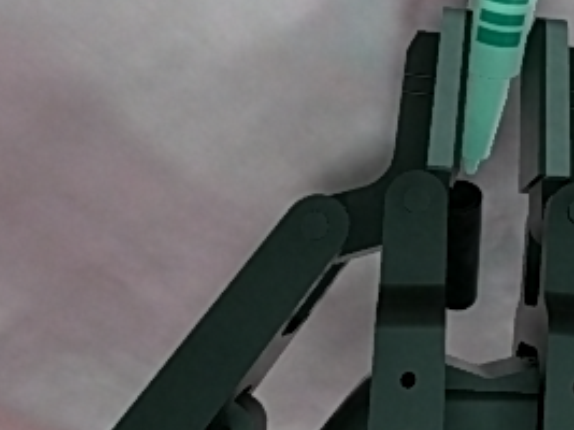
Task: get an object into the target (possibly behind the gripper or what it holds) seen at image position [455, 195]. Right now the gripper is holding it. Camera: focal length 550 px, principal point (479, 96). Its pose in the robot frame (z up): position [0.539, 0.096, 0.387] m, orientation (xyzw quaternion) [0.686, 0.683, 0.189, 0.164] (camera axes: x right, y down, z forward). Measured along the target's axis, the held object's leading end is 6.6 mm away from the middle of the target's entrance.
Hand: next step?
Swing the object's back end 9° to the left and 3° further from the camera, pivoting on its leading end. Shift the object 4.2 mm to the left and 2.5 mm nearer to the camera. Then guide it straight in.

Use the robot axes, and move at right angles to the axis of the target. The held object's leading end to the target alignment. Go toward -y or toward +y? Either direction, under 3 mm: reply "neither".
-y

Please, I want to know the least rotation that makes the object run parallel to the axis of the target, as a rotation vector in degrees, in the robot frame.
[0, -3, 9]

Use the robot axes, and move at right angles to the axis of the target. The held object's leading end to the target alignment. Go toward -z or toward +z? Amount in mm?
+z, 2.5 mm

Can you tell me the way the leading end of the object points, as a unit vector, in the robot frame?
[0.99, -0.15, -0.04]

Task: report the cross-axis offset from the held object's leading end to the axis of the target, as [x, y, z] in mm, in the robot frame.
[0.0, -4.2, 2.5]

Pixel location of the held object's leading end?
(469, 172)

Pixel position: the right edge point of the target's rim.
(476, 195)

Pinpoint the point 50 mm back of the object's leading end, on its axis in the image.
(499, 18)

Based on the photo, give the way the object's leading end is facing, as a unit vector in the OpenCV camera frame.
[-0.16, 0.85, 0.51]

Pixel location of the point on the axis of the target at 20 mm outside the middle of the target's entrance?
(454, 139)

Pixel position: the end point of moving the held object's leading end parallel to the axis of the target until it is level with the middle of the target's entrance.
(469, 190)

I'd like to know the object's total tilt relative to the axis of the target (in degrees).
9°
